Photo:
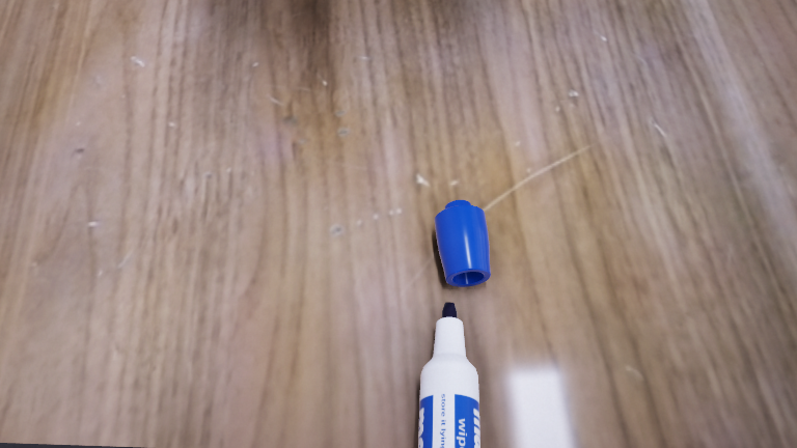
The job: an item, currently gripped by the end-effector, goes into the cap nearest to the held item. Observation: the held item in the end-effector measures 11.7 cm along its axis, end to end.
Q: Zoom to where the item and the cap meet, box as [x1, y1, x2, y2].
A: [370, 240, 520, 390]
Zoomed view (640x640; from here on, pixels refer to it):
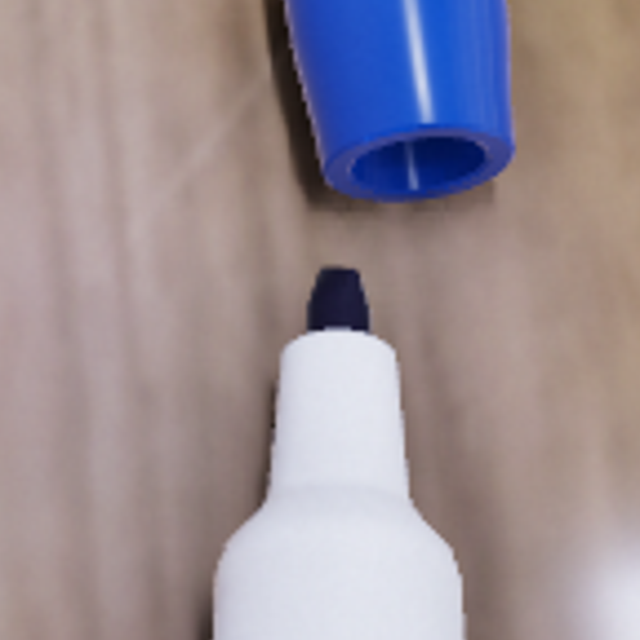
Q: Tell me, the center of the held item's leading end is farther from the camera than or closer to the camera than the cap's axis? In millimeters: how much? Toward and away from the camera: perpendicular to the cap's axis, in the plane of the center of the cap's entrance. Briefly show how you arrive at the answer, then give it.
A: Leading end at (332, 260), cap at (419, 166)
Gap along the axis ≈ 5.3 mm
Pushed straight in, it lands at (324, 199)
Its miss has a component of 21.0 px farther from the camera
Scale that way ≈ 4.7 px/mm
Offset = 21.0 / 4.7 = 4.5 mm
Answer: farther, 4.5 mm
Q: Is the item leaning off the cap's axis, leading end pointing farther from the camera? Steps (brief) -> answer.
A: If it were straight, the item would be seen about 70° from end-on
It's seen about 61° from end-on
Its rear end leans 70 - 61 = 9° closer to the camera, so its leading end points farther from the camera
Answer: yes
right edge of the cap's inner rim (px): (487, 157)
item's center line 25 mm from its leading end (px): (330, 556)
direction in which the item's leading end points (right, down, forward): [0.05, -0.81, 0.59]
